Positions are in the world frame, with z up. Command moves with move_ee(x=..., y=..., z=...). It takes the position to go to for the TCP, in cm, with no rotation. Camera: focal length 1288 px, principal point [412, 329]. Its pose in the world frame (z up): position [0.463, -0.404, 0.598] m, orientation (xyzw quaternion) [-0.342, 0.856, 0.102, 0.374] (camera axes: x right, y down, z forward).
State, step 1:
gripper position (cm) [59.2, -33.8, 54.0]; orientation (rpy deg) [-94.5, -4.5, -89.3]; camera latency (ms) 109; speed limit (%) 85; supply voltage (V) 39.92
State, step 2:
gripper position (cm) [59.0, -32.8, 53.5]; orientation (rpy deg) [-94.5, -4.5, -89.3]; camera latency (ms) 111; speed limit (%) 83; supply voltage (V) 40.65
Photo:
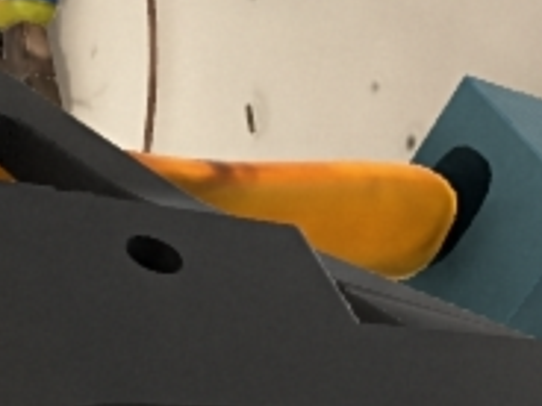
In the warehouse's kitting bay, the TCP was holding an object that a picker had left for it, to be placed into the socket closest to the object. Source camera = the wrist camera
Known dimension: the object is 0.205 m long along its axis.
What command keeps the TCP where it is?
move_ee(x=59.0, y=-32.8, z=53.5)
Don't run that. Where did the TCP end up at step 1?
[59.2, -33.8, 54.0]
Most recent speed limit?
83%
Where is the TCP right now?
[59.0, -32.8, 53.5]
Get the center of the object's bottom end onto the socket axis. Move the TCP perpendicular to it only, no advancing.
move_ee(x=59.2, y=-33.1, z=53.5)
